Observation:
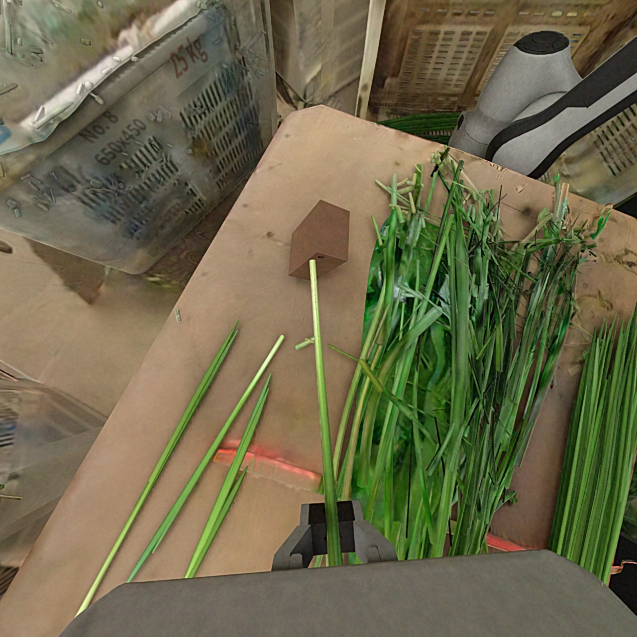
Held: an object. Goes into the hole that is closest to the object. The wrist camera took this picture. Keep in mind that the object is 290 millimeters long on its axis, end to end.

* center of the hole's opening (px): [320, 257]
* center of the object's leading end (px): [312, 259]
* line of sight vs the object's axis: 61°
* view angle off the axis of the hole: 65°
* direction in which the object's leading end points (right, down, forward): [-0.07, -0.96, 0.26]
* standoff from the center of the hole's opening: 0.51 cm
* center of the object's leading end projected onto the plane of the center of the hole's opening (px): [312, 253]
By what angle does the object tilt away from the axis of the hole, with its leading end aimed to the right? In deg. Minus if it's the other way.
-7
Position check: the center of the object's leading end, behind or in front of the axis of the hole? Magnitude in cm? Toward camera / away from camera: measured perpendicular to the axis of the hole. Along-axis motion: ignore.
in front, 0.51 cm
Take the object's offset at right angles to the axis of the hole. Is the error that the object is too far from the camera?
No
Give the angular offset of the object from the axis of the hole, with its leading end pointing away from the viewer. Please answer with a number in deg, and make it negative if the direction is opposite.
+5
